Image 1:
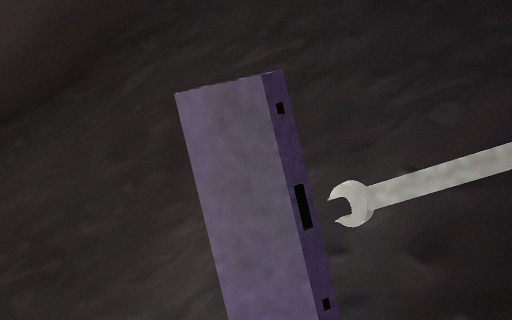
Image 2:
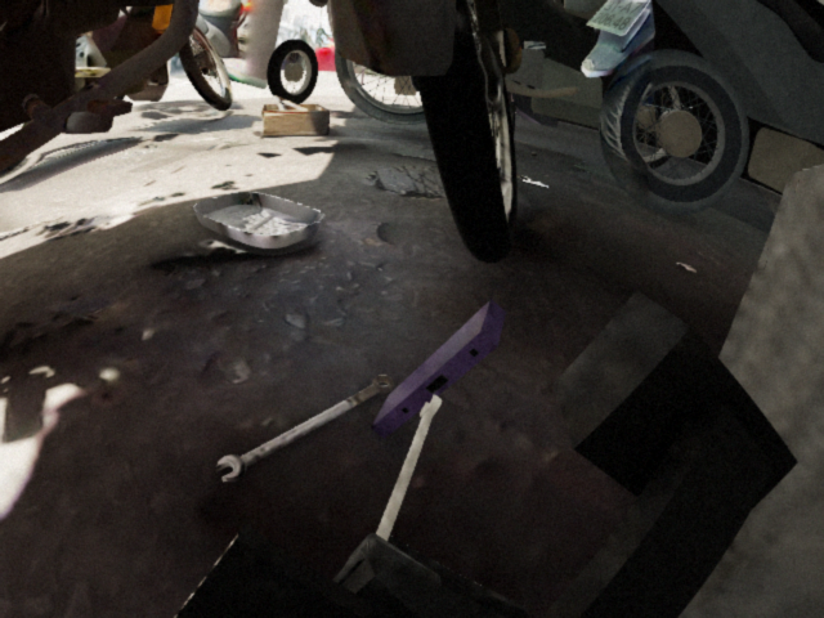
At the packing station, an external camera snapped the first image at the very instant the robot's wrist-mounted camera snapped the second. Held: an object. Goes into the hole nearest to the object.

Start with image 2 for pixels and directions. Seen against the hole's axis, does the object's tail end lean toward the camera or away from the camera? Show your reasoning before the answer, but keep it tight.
If it were straight, the object would be seen about 44° from end-on
It's seen about 37° from end-on
Its tail end leans 44 - 37 = 7° toward the camera, so its leading end points away from the camera
=> Toward

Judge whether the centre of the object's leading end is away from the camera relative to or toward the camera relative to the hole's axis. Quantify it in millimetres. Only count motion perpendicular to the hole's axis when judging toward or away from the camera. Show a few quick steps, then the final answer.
Image 2: leading end at (433, 400), hole at (436, 384)
Image 1: leading end at (334, 208), hole at (303, 206)
Let g be the gap along the axis, d the offset away from image 2's camera, and s the offset to the right in image 2
s ≈ 1.8 mm
In image 2 it looks 9.5 mm out along the axis: 0.67 g + 0.74 d = 9.5
In image 1 it looks 2.1 mm across the axis (down is positive): 0.87 d - 0.49 s = 2.1
Solving: g = 10.4 mm, d = 3.4 mm
=> Away, 3.4 mm

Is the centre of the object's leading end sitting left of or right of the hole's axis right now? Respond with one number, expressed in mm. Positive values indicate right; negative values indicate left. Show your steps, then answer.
Leading end at (433, 400), hole at (436, 384)
Gap along the axis ≈ 10.4 mm
Pushed straight in, it lands at (438, 389)
Its miss has a component of 2.9 px right
Scale that way ≈ 1.64 px/mm
Offset = 2.9 / 1.64 = 1.8 mm
=> 1.8

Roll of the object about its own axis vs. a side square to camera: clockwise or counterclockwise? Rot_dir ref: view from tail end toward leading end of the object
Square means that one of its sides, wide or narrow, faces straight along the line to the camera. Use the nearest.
Clockwise
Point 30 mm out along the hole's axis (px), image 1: (375, 196)
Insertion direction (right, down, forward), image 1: [-0.77, 0.13, 0.62]
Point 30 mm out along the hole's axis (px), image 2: (422, 417)
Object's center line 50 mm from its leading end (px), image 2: (412, 456)
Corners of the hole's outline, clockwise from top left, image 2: (425, 388), (441, 374), (448, 380), (432, 393)
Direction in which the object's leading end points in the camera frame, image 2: [0.25, -0.38, 0.89]
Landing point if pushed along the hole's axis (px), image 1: (309, 212)

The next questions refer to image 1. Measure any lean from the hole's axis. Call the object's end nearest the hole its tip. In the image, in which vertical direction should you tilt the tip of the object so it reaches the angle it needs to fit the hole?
Up

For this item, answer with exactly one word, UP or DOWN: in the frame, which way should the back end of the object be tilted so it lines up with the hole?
DOWN
